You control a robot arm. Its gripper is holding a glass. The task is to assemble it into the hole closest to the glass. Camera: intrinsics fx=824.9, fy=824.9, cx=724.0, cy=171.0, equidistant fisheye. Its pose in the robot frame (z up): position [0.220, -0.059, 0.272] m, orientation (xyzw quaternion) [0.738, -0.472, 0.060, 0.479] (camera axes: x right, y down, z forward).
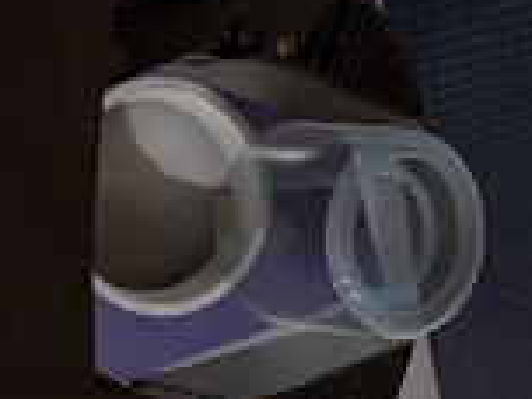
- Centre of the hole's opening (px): (164, 196)
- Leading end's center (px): (301, 224)
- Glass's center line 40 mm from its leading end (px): (406, 234)
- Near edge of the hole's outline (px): (64, 184)
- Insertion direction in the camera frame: [-0.77, 0.01, 0.64]
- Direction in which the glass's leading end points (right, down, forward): [-0.89, -0.01, 0.45]
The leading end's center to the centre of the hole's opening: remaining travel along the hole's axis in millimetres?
Hard to tell from nearly end-on: roughly 0 to 21 mm. A look from the side would settle it.
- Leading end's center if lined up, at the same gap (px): (172, 197)
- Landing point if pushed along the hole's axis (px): (287, 223)
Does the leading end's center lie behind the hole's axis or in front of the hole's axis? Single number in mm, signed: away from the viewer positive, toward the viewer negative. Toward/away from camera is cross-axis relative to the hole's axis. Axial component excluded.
33.6
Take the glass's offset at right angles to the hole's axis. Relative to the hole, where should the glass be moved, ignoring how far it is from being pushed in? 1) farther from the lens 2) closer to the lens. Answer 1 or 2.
2
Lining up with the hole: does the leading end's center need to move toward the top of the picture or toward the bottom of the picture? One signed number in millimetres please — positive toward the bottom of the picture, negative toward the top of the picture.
-3.0
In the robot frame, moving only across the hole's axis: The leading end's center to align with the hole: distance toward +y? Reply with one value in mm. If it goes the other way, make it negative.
33.5
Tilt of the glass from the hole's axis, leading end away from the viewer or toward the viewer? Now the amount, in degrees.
Toward, 13.2°
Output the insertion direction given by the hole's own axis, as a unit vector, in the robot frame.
[-0.66, 0.00, -0.75]
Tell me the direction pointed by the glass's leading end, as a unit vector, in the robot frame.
[-0.65, 0.23, -0.73]
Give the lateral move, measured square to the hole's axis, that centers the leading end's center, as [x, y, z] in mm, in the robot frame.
[2.9, 33.5, -2.6]
